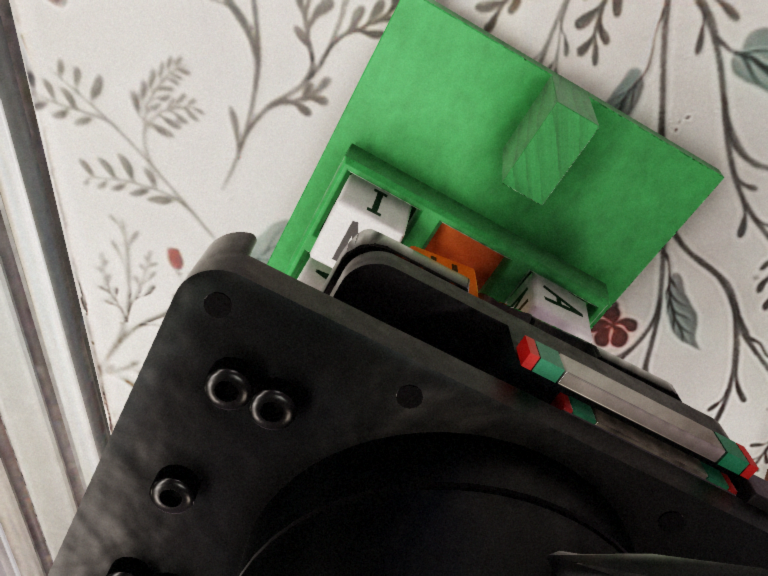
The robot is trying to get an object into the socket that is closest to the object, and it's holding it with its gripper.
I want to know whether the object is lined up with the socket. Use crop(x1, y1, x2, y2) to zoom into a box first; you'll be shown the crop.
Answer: crop(320, 130, 590, 400)
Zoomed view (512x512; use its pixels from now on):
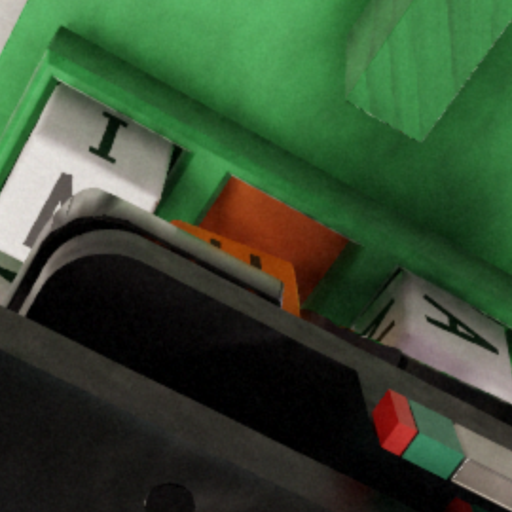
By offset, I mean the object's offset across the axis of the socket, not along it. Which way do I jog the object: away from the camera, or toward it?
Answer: toward
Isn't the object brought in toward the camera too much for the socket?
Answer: No
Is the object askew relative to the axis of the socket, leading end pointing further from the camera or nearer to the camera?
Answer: further
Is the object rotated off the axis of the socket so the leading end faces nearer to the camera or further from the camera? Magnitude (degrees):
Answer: 6° further
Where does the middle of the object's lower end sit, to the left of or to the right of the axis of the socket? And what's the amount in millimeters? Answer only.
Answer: 6.7 mm left
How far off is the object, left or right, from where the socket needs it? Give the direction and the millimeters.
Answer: 6.7 mm left
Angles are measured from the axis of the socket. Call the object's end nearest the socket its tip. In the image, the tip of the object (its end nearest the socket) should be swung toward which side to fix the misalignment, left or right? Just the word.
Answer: right
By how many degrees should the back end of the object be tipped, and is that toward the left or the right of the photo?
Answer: 5°, toward the left.
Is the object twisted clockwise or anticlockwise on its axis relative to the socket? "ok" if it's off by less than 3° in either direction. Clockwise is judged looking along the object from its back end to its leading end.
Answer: anticlockwise
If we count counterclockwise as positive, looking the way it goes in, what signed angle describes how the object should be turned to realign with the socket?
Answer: -7°
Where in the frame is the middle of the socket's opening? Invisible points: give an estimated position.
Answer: [256, 268]
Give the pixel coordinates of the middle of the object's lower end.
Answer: [207, 295]
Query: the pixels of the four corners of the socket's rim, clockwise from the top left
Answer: [228, 173], [363, 247], [282, 356], [154, 288]
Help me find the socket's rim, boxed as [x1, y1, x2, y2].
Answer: [154, 173, 363, 356]
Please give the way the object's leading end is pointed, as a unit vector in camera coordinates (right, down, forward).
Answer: [0.05, -0.44, 0.90]
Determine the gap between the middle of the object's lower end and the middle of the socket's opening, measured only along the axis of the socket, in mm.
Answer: 7.9
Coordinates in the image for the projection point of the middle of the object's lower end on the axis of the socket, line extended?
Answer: [253, 294]
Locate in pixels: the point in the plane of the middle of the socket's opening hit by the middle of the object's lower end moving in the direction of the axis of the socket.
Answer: [212, 269]
